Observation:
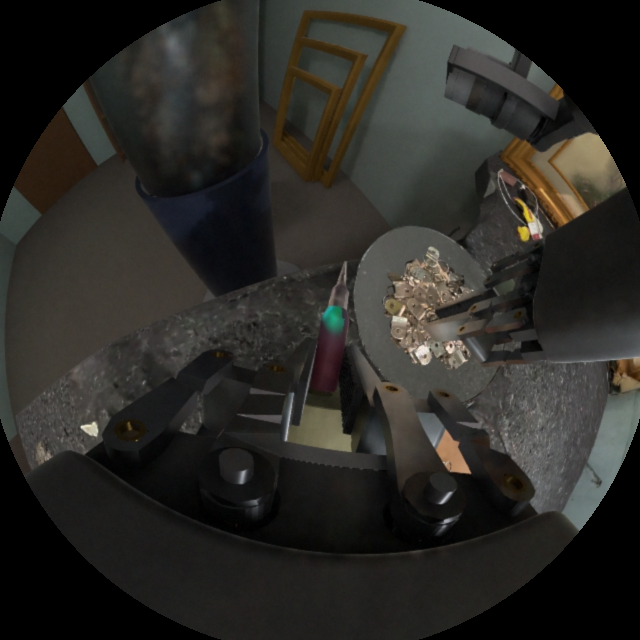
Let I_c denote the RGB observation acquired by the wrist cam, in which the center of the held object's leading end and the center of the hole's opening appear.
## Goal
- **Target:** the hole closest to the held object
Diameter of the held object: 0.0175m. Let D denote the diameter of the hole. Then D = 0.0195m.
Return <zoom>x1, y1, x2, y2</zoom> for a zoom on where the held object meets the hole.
<zoom>210, 290, 370, 450</zoom>
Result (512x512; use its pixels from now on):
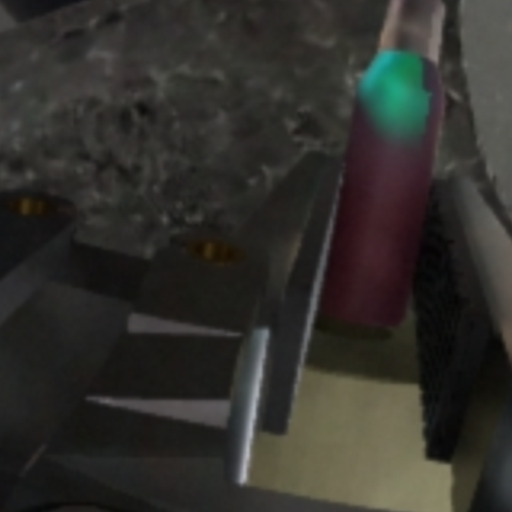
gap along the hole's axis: 4.7 mm
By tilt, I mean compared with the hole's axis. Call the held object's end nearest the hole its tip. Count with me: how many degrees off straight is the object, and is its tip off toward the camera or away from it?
6 degrees, toward the camera.
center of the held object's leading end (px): (359, 318)
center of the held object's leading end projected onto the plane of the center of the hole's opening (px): (355, 341)
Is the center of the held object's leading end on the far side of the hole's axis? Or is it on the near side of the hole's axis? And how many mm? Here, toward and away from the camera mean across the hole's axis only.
Unclear from this view: somewhere between 18.0 mm to the near side and 6.0 mm to the near side. I'd look again from closer, or from another side.
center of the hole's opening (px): (346, 326)
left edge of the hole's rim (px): (299, 316)
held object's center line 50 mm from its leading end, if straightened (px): (408, 60)
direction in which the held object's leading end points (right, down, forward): [-0.18, 0.97, -0.18]
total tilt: 6 deg
